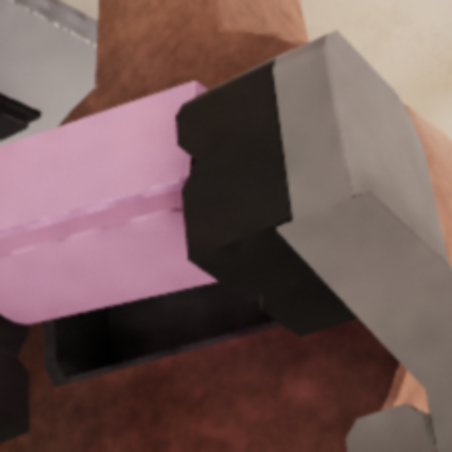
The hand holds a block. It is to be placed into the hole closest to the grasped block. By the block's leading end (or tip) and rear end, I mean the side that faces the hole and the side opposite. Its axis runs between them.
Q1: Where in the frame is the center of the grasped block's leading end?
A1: [147, 252]
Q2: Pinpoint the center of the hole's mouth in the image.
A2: [167, 290]
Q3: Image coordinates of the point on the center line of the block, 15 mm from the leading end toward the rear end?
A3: [52, 186]
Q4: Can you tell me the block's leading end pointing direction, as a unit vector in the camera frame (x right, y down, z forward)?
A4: [0.60, 0.42, 0.69]
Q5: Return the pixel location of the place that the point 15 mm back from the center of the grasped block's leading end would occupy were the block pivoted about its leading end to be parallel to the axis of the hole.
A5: [42, 213]
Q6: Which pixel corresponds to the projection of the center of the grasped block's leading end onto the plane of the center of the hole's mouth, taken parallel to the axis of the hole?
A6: [204, 272]
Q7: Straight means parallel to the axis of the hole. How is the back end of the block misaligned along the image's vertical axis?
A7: Tilted up
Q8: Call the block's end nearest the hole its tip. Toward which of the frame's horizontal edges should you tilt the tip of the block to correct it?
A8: Toward the top edge
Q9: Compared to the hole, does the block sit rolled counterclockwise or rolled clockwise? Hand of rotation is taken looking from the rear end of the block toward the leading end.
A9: Clockwise
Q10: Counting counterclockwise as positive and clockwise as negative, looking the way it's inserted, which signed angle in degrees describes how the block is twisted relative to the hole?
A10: -2°
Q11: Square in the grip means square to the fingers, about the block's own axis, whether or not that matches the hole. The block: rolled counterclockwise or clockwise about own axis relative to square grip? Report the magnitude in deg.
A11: Clockwise, 9°
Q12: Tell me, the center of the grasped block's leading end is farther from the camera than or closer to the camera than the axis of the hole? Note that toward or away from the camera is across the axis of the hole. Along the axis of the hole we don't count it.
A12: Closer
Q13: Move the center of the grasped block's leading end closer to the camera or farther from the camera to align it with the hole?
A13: Farther
